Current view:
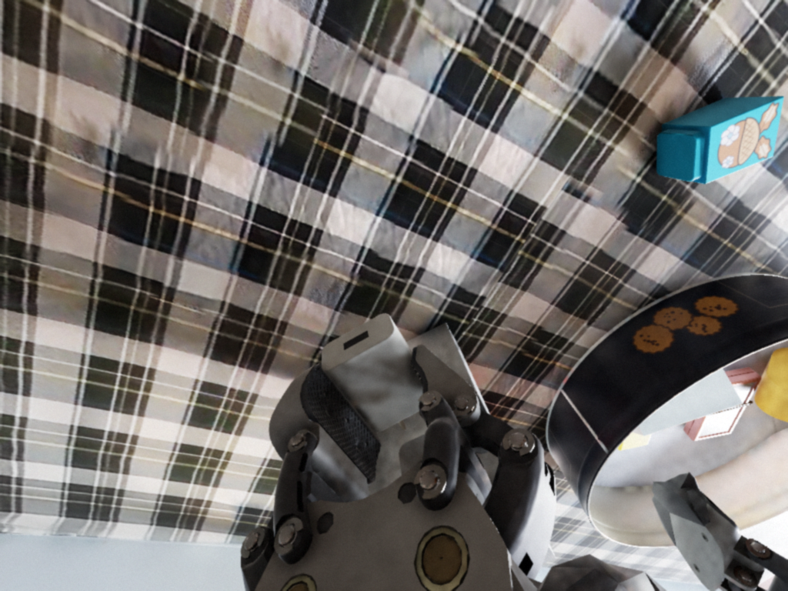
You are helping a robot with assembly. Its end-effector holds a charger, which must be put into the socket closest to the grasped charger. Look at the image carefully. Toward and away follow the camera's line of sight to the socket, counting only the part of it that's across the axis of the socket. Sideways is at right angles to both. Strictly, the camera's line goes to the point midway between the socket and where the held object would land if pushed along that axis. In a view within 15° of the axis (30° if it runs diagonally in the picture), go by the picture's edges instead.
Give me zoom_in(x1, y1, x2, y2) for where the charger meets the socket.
zoom_in(330, 340, 530, 540)
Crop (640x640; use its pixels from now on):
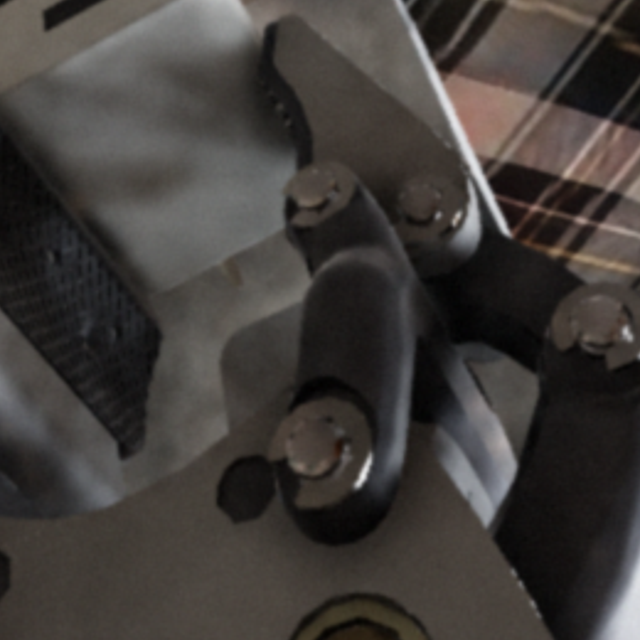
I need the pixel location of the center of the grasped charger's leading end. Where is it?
[270, 260]
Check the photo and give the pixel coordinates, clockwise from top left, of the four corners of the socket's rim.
[215, 339], [425, 245], [470, 369], [234, 469]
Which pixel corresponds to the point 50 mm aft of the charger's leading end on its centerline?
[128, 64]
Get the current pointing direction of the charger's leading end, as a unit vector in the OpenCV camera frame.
[0.45, 0.76, 0.47]
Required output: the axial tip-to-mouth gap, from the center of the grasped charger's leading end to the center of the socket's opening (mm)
3.1 mm
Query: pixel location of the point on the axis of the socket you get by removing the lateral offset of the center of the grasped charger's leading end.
[325, 342]
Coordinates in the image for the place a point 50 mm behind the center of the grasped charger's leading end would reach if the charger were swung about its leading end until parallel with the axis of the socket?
[124, 68]
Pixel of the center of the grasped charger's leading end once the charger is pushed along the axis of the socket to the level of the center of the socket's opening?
[277, 270]
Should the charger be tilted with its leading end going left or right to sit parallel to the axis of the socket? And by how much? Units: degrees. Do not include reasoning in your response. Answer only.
Right, 1°
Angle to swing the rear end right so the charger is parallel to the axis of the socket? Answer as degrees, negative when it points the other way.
-1
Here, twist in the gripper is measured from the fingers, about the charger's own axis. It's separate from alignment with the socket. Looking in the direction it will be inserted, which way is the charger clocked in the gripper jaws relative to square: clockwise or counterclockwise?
Counterclockwise
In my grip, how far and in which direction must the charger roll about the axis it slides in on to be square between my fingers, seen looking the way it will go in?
7° clockwise
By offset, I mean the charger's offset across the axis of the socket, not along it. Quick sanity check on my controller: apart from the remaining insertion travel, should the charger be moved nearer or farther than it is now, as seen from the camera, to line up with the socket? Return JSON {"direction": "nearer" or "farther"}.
{"direction": "nearer"}
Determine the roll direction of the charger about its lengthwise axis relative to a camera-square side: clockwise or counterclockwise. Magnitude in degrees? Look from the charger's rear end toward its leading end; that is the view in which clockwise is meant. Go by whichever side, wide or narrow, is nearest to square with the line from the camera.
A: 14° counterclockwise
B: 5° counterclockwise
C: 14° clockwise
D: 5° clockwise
C
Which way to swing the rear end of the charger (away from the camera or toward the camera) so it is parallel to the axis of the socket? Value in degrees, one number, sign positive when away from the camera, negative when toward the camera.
0
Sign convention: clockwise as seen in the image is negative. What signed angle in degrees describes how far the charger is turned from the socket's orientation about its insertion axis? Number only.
5
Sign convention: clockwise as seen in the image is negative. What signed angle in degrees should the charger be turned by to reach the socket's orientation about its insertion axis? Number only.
-5
